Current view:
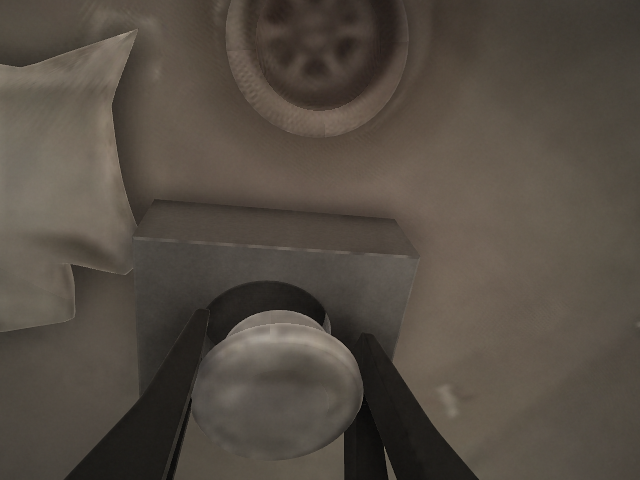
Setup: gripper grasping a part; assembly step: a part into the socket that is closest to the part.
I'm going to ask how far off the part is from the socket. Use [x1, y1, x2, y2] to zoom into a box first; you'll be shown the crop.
[150, 160, 440, 450]
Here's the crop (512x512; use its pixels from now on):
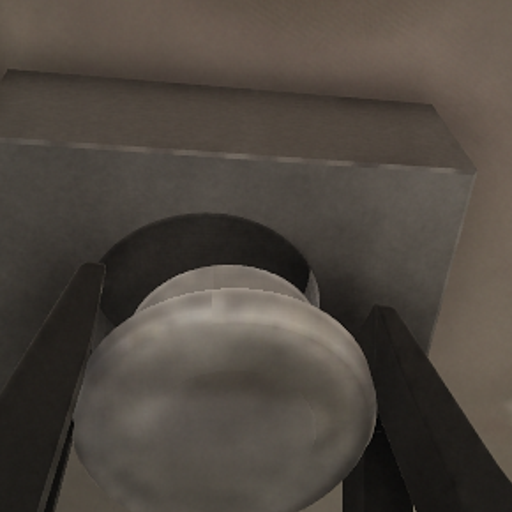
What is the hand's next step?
Move the part 3.2 mm left and 2.8 mm toward the camera. Then guide it straight in.
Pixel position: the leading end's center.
(224, 343)
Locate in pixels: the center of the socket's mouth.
(202, 314)
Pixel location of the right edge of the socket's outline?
(319, 307)
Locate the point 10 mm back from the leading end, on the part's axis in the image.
(226, 391)
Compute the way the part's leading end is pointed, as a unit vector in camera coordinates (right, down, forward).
[-0.11, -0.45, 0.88]
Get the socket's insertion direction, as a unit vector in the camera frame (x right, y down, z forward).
[-0.12, -0.44, 0.89]
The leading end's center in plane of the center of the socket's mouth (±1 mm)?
no
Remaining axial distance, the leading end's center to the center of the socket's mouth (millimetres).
4.1 mm
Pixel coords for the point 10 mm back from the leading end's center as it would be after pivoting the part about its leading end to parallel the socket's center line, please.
(226, 390)
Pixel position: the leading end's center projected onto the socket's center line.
(203, 330)
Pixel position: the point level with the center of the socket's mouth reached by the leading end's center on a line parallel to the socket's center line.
(223, 326)
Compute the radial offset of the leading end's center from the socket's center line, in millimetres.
4.2 mm
